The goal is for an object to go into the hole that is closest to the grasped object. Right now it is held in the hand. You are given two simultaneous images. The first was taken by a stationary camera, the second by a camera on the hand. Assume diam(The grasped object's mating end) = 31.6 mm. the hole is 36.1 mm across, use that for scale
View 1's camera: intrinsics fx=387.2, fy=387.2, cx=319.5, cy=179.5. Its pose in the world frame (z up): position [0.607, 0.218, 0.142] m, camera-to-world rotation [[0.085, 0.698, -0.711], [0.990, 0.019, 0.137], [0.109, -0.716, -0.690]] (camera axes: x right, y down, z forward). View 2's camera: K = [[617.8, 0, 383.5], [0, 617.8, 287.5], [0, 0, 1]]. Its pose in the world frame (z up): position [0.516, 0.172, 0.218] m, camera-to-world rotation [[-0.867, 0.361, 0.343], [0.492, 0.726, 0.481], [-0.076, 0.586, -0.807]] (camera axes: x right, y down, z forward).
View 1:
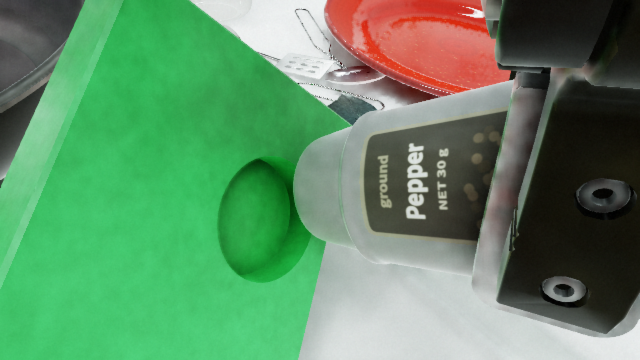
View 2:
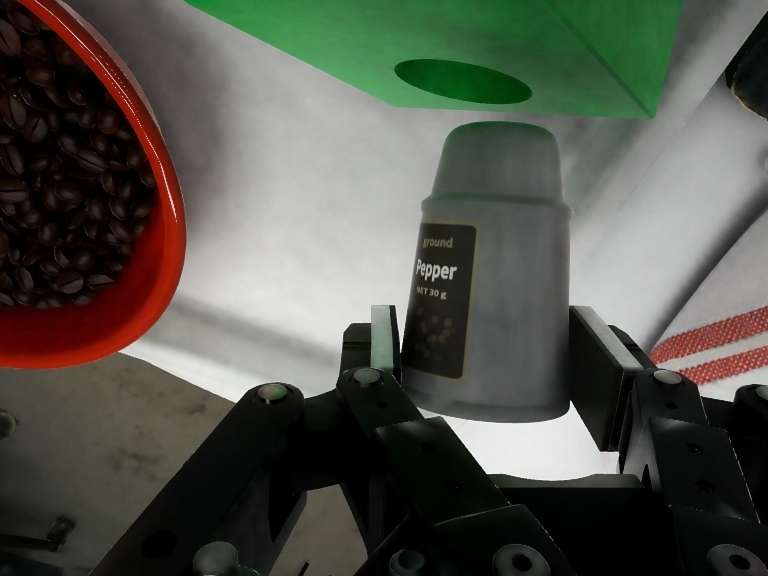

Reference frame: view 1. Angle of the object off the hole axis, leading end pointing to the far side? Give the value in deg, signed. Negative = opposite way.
-6
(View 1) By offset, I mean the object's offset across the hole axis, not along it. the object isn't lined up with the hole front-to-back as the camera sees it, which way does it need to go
forward, toward the camera
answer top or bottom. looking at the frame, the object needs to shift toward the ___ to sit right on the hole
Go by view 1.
bottom
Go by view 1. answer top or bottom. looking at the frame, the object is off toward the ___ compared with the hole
top
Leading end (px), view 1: (317, 189)
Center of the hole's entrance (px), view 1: (271, 219)
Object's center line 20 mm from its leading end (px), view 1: (380, 186)
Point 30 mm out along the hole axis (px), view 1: (356, 230)
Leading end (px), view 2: (502, 128)
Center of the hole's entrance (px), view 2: (462, 83)
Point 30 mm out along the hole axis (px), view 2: (438, 197)
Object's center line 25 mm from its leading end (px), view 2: (494, 225)
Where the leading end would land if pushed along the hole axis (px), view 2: (510, 91)
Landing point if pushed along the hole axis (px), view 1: (294, 187)
